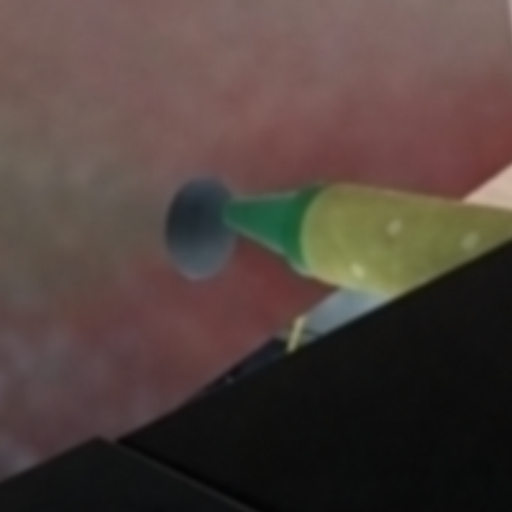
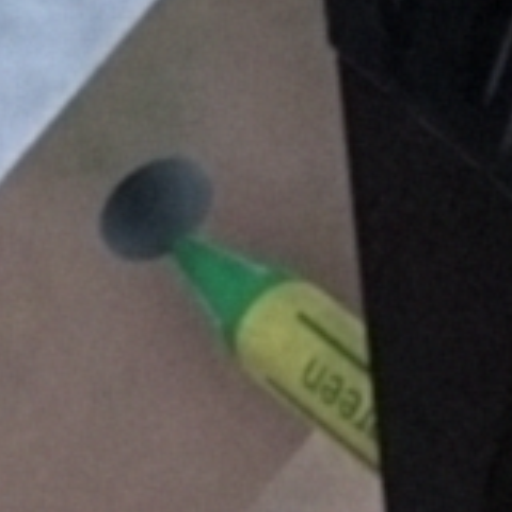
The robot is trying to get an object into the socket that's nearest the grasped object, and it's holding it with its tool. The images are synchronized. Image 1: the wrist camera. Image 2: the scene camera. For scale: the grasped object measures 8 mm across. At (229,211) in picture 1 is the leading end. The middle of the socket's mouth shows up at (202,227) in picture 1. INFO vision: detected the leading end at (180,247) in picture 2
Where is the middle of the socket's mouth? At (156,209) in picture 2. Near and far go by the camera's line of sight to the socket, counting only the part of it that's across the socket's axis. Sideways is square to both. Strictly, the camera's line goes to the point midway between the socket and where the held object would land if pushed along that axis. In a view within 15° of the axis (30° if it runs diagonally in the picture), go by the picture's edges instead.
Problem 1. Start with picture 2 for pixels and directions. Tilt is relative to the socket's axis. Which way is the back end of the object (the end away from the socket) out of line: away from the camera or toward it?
Toward it

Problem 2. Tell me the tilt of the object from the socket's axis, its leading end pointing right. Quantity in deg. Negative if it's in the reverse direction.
-8

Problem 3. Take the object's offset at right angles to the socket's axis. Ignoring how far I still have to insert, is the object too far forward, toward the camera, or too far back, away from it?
It's too far back.

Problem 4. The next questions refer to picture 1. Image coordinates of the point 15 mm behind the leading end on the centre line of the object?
(346,234)

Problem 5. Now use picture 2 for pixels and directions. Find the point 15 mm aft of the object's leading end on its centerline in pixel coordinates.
(290,336)

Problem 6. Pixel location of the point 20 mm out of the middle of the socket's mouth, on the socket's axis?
(276,361)

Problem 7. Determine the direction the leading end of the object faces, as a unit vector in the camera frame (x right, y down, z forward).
[-0.52, -0.45, 0.73]

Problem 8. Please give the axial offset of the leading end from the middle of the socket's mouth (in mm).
3.0

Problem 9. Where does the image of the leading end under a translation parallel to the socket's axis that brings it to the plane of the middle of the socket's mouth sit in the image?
(162,224)

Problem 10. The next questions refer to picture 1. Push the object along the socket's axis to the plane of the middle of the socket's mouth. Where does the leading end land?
(204,209)
